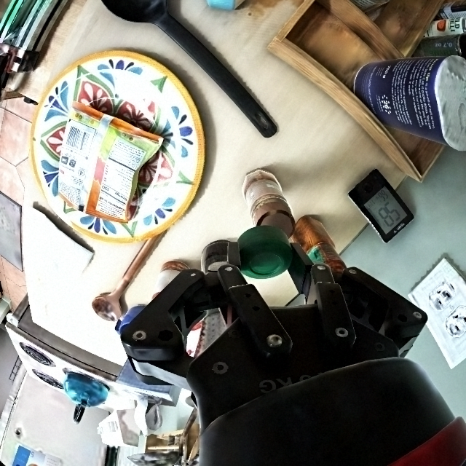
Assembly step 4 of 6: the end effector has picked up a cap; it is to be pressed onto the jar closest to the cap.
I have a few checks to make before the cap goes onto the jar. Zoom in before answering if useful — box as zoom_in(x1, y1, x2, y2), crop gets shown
zoom_in(180, 180, 310, 310)
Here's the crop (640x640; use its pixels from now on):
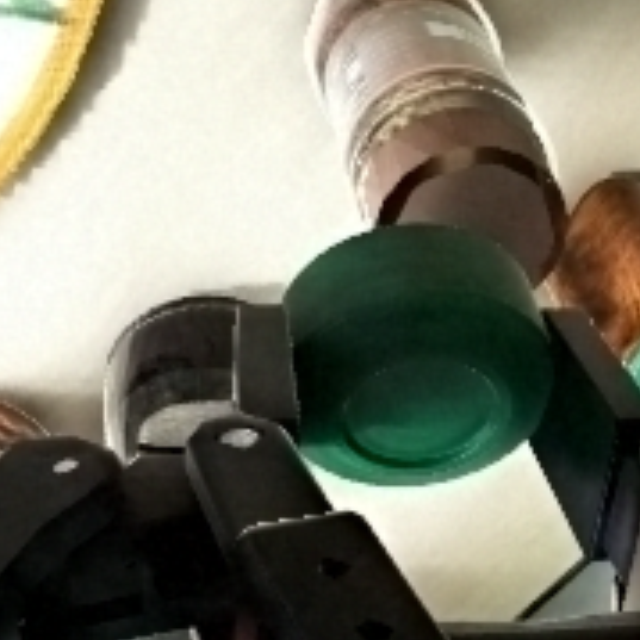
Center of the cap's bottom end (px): (406, 324)
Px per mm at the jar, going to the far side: 4.8
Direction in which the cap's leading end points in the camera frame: [-0.02, -0.65, 0.76]
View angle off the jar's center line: 33°
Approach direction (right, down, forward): [-0.03, -0.53, 0.85]
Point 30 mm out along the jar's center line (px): (508, 338)
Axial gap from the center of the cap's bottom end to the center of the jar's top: 26 mm
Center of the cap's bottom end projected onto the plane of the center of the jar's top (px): (384, 237)
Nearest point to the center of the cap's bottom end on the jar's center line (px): (503, 324)
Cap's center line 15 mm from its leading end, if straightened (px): (420, 384)
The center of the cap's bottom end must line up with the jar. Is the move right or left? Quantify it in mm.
Right, 14 mm
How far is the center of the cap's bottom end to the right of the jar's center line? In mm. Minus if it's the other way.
-14
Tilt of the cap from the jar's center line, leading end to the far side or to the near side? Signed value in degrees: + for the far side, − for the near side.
-8
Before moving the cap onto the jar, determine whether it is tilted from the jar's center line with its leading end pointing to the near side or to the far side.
Near side
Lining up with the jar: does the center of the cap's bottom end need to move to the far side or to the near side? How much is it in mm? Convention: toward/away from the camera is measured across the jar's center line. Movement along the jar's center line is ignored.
Far side, 6 mm
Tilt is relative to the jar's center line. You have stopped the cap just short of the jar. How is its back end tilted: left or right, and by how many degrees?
Left, 4°
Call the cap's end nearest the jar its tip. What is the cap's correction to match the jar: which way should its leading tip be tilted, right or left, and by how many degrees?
Left, 4 degrees
